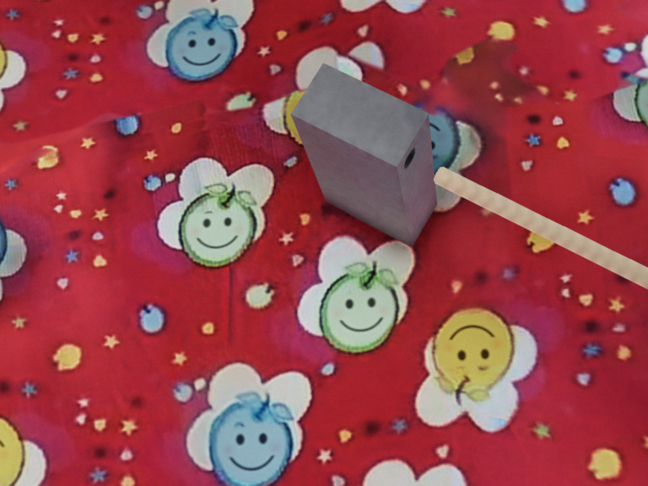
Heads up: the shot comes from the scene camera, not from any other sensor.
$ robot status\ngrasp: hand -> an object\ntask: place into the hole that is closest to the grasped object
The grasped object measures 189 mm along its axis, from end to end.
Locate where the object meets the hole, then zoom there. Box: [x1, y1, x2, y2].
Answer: [380, 100, 570, 290]
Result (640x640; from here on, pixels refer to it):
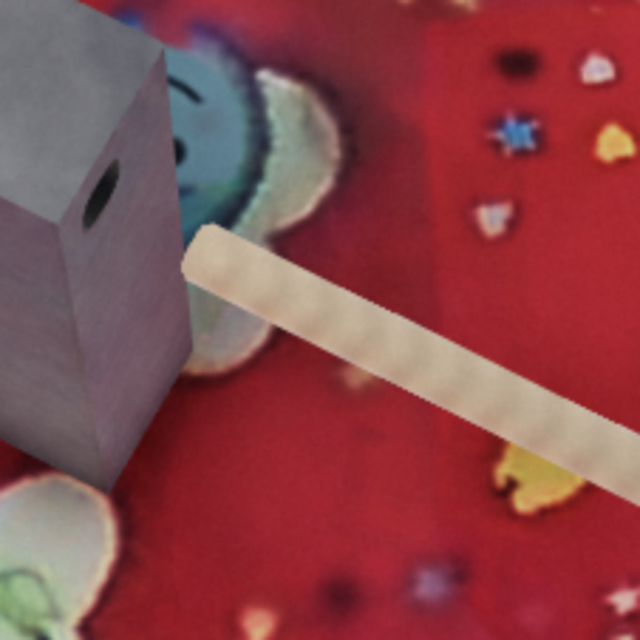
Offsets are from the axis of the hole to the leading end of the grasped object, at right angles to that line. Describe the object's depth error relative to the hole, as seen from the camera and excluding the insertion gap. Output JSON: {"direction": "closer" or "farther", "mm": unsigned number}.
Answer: {"direction": "closer", "mm": 2.5}
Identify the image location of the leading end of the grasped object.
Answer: (193, 248)
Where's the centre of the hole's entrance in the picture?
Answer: (101, 195)
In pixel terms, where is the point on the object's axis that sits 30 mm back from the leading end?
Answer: (529, 416)
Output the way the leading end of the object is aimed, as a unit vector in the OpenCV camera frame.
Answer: [-0.85, -0.46, 0.26]
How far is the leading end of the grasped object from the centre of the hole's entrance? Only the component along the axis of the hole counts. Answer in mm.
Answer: 9.4 mm
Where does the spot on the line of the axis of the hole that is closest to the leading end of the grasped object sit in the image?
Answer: (201, 245)
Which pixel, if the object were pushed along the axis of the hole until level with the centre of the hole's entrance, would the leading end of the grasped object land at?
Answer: (91, 198)
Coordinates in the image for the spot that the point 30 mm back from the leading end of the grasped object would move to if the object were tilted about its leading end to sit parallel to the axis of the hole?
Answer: (529, 415)
